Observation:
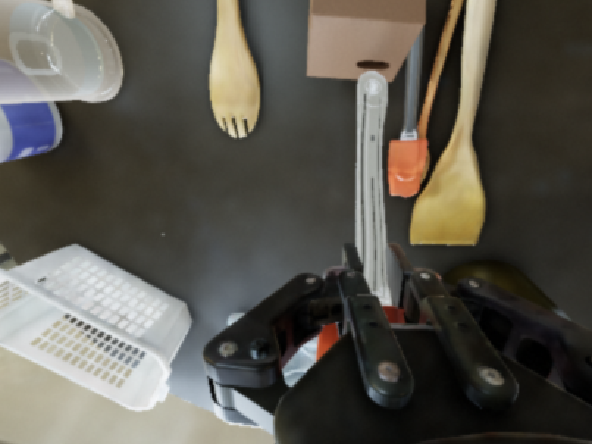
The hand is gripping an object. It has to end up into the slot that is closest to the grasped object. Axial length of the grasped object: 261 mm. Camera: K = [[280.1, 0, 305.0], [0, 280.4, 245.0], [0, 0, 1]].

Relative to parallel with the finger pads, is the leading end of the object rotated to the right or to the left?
Right
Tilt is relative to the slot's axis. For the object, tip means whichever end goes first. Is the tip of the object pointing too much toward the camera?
No
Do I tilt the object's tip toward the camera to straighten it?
Yes.
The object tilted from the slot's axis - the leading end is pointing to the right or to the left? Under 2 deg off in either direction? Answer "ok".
ok
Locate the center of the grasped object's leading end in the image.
[372, 73]
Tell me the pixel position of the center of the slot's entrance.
[373, 65]
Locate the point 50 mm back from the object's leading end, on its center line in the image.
[371, 126]
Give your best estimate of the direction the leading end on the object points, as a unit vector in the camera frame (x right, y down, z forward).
[0.08, -0.95, 0.30]
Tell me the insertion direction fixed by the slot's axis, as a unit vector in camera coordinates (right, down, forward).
[0.04, -1.00, 0.06]
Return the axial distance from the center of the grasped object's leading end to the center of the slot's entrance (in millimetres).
5.8 mm
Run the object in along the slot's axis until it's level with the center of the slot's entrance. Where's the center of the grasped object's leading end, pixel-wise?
[372, 65]
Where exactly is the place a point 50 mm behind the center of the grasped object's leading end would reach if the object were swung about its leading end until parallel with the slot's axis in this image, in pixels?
[370, 136]
